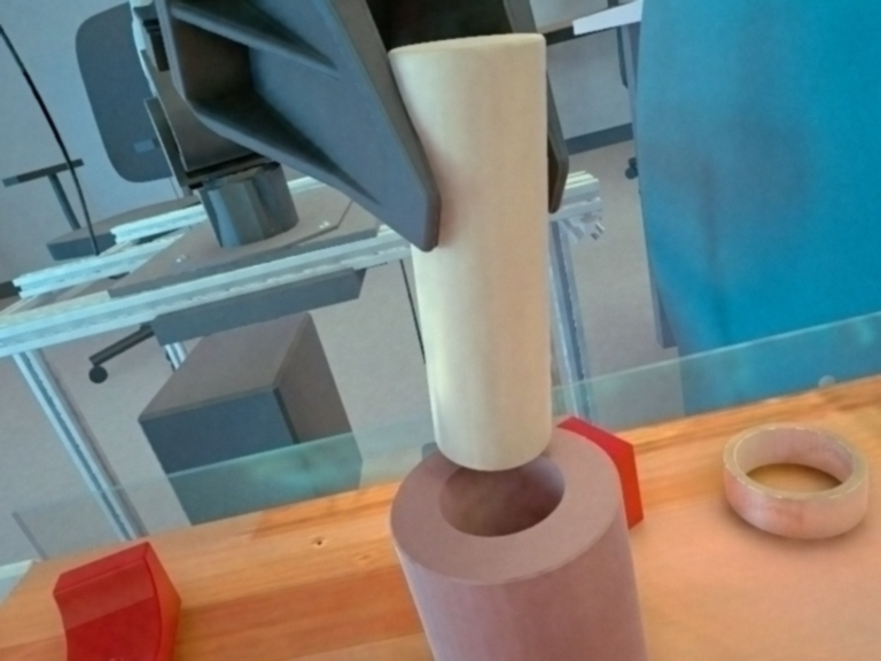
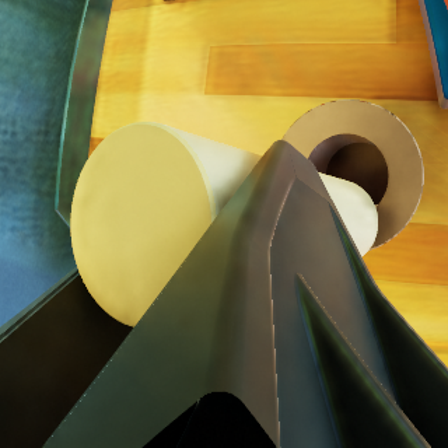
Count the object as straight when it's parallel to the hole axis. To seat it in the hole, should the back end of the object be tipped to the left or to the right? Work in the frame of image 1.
left
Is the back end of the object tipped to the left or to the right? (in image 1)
right
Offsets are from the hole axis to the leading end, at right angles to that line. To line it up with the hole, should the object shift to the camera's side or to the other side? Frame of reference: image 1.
the camera's side
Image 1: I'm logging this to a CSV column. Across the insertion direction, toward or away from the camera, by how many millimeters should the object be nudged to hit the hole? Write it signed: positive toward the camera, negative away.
15.3
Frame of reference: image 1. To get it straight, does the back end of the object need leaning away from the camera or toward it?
Away from the camera
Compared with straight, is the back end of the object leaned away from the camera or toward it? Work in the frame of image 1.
Toward the camera
